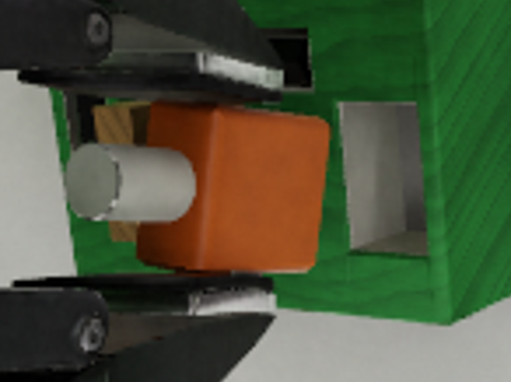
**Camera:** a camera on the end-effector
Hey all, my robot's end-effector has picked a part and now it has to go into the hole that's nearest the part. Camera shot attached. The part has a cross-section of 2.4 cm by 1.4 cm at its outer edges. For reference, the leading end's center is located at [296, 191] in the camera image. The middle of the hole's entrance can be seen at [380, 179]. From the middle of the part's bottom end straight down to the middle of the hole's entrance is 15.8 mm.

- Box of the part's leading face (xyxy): [257, 114, 337, 269]
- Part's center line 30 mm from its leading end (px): [131, 183]
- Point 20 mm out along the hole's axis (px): [297, 199]
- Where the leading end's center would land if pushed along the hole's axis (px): [362, 175]
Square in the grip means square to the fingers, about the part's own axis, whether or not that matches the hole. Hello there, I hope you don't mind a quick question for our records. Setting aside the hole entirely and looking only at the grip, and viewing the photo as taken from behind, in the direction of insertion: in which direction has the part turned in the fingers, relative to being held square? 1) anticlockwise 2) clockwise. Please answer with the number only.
2
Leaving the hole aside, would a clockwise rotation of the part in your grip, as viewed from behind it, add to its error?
Yes
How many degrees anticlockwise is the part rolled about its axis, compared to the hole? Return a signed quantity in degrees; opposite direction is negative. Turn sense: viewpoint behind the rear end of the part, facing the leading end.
-5
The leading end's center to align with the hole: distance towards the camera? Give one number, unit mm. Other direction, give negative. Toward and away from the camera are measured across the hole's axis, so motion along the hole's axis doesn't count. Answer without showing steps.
3.6
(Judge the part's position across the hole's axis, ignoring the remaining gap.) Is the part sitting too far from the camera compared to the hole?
Yes
